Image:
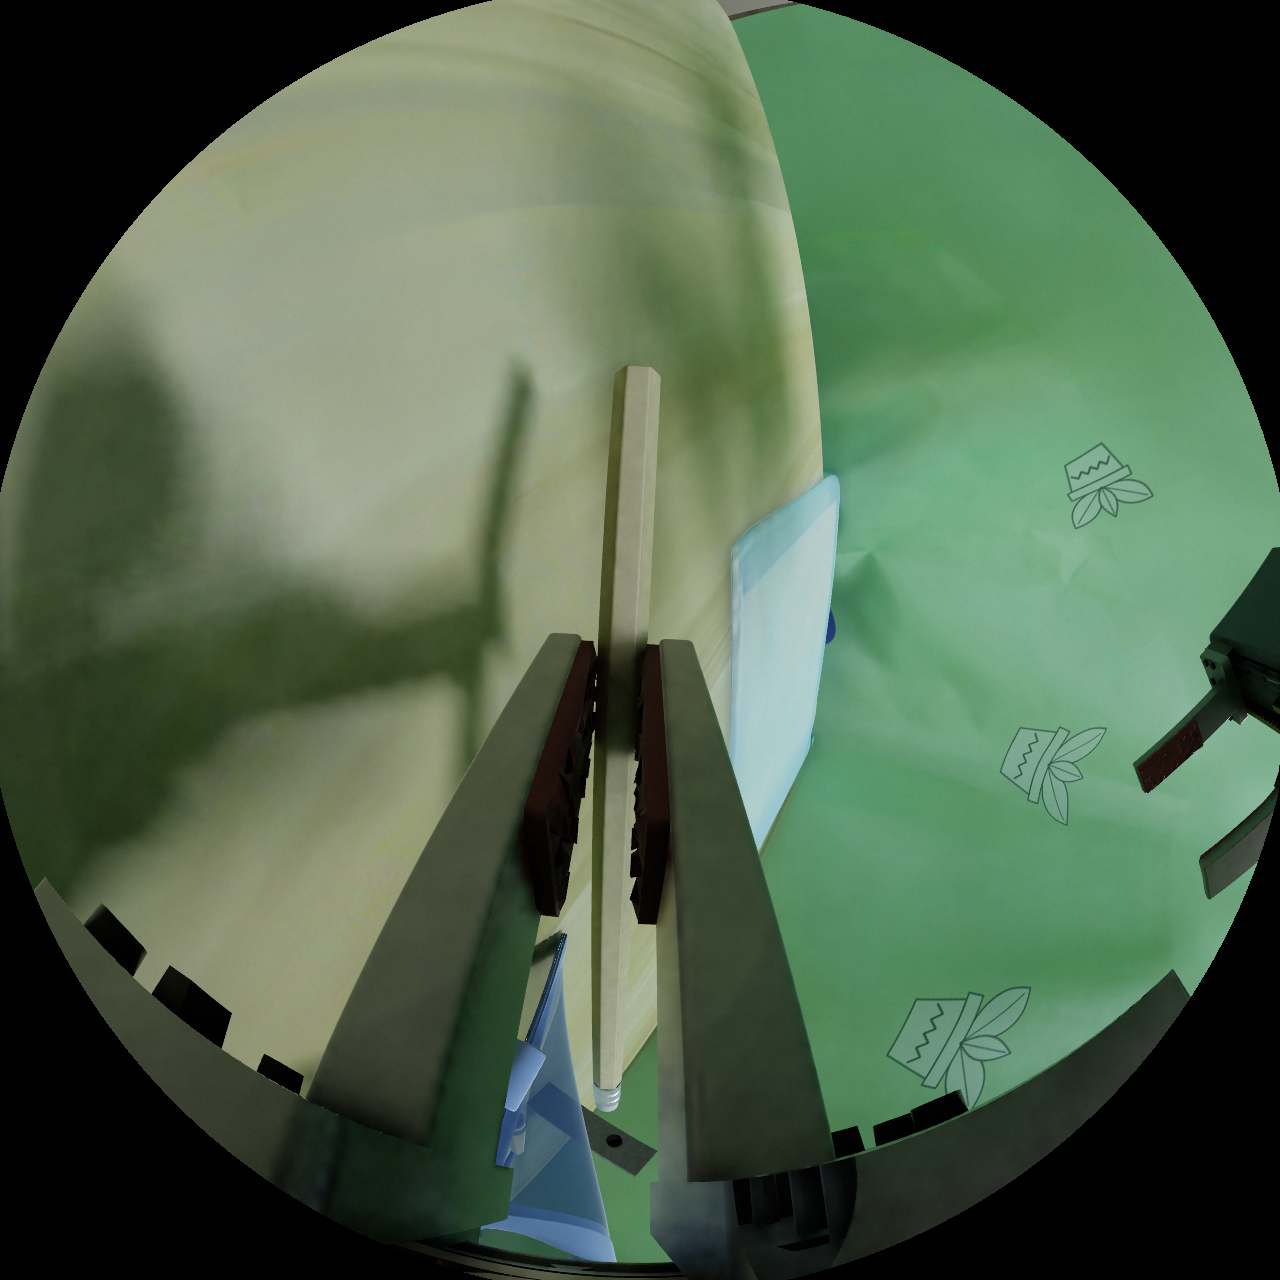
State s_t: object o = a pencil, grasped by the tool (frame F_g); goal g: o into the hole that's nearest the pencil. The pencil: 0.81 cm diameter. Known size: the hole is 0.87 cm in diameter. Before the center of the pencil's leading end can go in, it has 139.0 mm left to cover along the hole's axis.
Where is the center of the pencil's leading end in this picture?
(606, 1104)
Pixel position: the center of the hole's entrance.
(614, 1140)
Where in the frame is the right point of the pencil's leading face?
(618, 1104)
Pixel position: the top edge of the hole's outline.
(614, 1134)
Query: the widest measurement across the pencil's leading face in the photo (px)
23
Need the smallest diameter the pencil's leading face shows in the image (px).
17
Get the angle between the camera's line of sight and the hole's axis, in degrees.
5.8
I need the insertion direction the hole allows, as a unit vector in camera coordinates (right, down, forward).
[-0.03, 0.93, 0.36]
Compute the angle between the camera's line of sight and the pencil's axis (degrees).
26.1
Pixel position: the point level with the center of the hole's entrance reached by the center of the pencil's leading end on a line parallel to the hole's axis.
(613, 1141)
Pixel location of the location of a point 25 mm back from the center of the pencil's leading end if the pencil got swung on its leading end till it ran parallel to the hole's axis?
(604, 1089)
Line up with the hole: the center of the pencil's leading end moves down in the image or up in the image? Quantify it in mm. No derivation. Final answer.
0.6 mm up
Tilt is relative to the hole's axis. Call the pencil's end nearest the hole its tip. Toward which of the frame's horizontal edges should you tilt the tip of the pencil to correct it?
Toward the top edge
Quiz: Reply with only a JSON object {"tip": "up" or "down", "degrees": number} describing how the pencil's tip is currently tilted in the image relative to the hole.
{"tip": "down", "degrees": 15.7}
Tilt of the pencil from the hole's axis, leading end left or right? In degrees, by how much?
1.3 deg left
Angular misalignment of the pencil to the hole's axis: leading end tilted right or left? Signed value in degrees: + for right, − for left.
-1.3
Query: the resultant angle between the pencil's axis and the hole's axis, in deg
15.8
